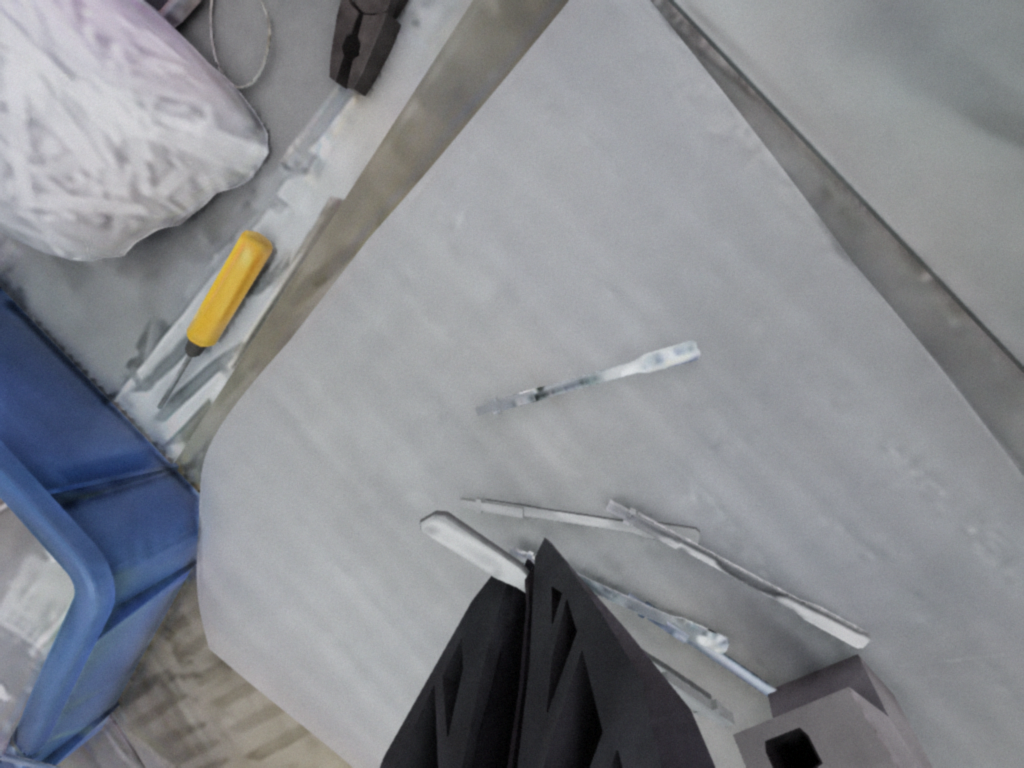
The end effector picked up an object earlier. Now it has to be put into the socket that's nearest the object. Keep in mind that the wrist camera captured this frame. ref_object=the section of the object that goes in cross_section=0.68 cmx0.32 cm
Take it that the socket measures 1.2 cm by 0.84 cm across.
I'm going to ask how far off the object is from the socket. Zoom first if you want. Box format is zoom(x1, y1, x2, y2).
zoom(640, 528, 880, 768)
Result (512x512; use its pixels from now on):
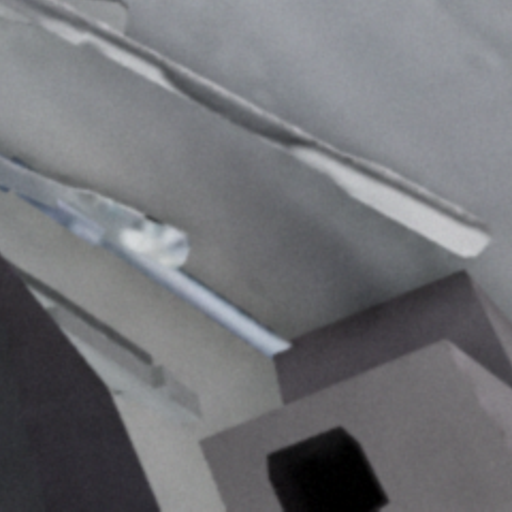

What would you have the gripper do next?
Tilt the object's back end 4° toward the bottom of the picture and 4° toward the viewer, pivoting on its leading end. Twist it 12° anticlockwise, as seen from its back end. Move the object 5.4 mm toward the viewer. Then slide it straight in.

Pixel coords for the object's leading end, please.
(186, 409)

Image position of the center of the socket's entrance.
(323, 481)

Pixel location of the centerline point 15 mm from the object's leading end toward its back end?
(119, 365)

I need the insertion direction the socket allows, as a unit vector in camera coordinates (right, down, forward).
[0.68, 0.56, 0.46]

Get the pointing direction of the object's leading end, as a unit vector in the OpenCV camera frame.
[0.70, 0.61, 0.37]

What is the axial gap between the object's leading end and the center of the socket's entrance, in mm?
27.2

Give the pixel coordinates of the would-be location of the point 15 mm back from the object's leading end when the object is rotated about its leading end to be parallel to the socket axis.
(125, 379)

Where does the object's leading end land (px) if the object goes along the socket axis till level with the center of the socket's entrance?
(280, 456)

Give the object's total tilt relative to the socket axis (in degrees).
6
